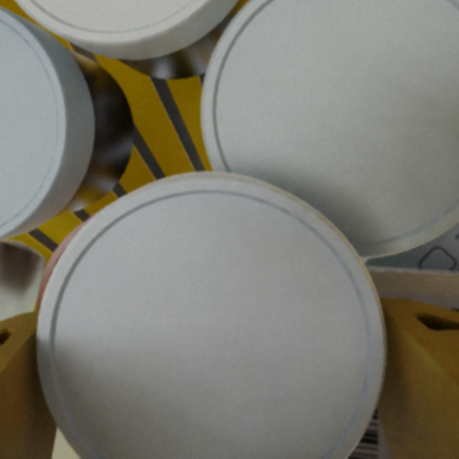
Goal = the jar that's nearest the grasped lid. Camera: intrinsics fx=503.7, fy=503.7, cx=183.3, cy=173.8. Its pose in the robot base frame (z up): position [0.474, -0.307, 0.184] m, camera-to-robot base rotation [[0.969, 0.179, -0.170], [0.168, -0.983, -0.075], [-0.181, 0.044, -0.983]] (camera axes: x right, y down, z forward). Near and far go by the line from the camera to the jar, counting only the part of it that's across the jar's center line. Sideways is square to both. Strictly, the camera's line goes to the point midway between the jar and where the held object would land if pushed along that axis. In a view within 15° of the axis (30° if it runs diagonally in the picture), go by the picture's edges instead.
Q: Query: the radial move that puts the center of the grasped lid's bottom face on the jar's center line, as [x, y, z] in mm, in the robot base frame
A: [-12.8, -6.2, 0.0]
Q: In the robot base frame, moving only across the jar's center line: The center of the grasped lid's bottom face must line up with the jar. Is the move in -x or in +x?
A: -x
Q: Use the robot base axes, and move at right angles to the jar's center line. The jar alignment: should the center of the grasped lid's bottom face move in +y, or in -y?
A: -y
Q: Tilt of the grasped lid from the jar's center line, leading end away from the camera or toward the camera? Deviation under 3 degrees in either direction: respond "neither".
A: away
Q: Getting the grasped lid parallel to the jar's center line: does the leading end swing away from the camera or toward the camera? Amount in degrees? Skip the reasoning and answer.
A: toward, 4 degrees
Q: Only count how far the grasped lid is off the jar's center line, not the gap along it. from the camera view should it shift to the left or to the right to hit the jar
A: to the left
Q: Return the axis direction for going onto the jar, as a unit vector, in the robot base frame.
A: [0.00, 0.00, -1.00]
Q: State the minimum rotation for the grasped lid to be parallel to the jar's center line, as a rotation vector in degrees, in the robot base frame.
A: [2, -8, 0]
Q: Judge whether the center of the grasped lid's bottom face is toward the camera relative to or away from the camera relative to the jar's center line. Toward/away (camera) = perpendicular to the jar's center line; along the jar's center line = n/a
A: toward
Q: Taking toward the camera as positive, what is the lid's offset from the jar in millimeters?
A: 10.2 mm
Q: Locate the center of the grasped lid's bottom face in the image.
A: [208, 319]
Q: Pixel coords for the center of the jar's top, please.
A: [146, 321]
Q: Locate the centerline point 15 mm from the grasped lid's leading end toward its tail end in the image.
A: [208, 351]
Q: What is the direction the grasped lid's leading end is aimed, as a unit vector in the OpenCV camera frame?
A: [0.05, -0.04, 1.00]
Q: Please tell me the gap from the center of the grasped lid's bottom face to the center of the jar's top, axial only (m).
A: 0.0078 m
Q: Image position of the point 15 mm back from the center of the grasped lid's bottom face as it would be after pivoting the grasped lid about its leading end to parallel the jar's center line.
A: [195, 351]
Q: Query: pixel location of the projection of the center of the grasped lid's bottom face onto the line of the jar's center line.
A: [136, 335]
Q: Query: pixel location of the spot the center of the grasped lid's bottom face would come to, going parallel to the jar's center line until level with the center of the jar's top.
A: [213, 306]
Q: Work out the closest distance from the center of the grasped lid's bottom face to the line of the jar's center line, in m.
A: 0.0142 m
